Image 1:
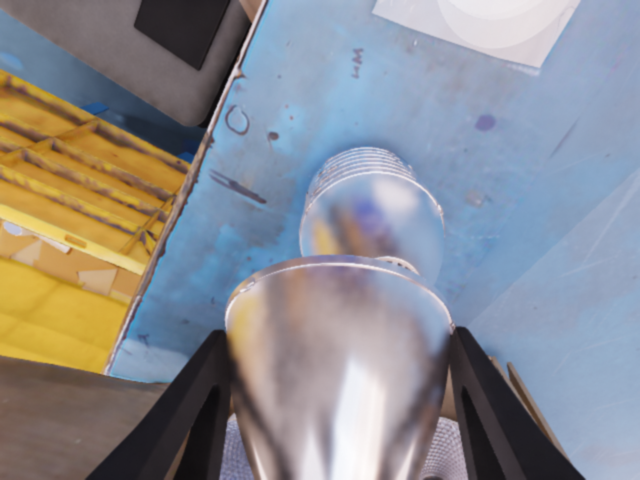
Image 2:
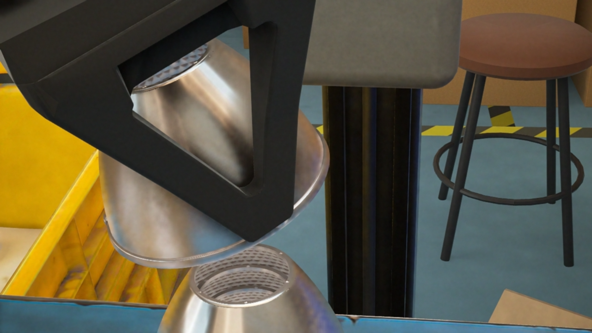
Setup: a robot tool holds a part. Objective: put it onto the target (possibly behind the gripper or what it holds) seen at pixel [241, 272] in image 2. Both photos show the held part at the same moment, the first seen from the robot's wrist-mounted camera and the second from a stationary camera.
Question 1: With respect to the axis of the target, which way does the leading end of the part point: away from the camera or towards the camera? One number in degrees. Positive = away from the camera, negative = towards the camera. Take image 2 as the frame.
4

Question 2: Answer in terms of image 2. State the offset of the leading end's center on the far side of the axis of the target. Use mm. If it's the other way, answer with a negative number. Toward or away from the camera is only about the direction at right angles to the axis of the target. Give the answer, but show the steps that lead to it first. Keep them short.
Image 2: leading end at (218, 186), target at (241, 272)
Image 1: leading end at (336, 330), target at (381, 293)
Let g be the gap along the axis, d the offset away from image 2's camera, and s the offset to the right in image 2
s ≈ -4.6 mm
In image 2 it looks 26.5 mm out along the axis: 0.81 g + 0.58 d + 0.01 s = 26.5
In image 1 it looks -16.6 mm across the axis (right is positive): -0.86 d + 0.5 s = -16.6
Solving: g = 20.9 mm, d = 16.6 mm
Final answer: 16.6

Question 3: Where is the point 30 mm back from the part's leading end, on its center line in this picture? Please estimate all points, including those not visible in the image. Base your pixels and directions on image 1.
(334, 433)

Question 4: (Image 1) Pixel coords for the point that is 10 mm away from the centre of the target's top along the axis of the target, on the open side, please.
(385, 310)

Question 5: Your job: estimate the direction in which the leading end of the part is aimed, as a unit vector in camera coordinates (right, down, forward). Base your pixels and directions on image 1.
[0.05, -0.69, 0.72]

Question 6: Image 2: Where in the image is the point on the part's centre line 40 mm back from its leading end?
(166, 75)

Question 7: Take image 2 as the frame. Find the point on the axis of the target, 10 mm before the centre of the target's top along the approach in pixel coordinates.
(239, 244)

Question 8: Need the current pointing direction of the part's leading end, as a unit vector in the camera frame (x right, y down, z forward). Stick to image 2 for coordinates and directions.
[0.31, 0.79, 0.54]

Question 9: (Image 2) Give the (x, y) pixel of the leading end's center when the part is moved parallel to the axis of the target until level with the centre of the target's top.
(223, 243)

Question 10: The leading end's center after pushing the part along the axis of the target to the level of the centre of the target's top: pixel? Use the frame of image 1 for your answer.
(336, 292)
